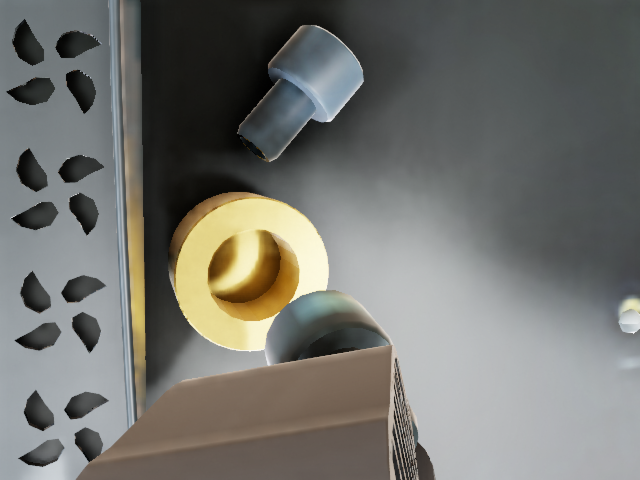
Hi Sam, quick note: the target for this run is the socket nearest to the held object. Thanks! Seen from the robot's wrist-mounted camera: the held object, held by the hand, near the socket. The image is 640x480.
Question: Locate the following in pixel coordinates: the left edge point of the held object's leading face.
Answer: (263, 343)

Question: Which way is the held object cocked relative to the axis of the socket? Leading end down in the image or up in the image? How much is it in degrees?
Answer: 12° up

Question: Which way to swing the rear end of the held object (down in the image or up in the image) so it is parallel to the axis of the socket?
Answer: up

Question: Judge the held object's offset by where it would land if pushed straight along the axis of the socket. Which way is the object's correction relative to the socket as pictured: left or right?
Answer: Left

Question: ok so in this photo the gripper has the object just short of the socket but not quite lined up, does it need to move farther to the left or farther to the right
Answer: farther to the left

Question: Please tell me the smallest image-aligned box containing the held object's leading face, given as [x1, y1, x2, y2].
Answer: [263, 287, 369, 386]

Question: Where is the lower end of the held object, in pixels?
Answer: (317, 338)

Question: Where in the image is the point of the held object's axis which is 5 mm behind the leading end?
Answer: (326, 351)

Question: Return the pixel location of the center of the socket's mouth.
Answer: (254, 275)

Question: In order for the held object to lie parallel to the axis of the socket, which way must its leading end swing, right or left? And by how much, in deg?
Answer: 1° right

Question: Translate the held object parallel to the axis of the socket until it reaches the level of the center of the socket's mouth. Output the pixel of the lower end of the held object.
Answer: (278, 301)

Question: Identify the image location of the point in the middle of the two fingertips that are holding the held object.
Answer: (328, 414)

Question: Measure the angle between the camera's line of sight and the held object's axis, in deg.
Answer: 34

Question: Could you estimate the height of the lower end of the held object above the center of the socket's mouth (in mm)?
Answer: 30.4

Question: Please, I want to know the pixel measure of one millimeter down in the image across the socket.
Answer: 4.4

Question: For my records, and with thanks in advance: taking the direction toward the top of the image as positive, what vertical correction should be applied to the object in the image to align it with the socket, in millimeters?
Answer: +6.4 mm

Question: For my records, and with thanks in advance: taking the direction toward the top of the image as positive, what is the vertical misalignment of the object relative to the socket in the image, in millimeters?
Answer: -6.4 mm

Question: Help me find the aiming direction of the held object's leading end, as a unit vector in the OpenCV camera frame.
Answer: [-0.31, -0.33, 0.89]

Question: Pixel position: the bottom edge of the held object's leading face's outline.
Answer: (313, 386)

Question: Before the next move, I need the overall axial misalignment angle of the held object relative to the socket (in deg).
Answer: 12
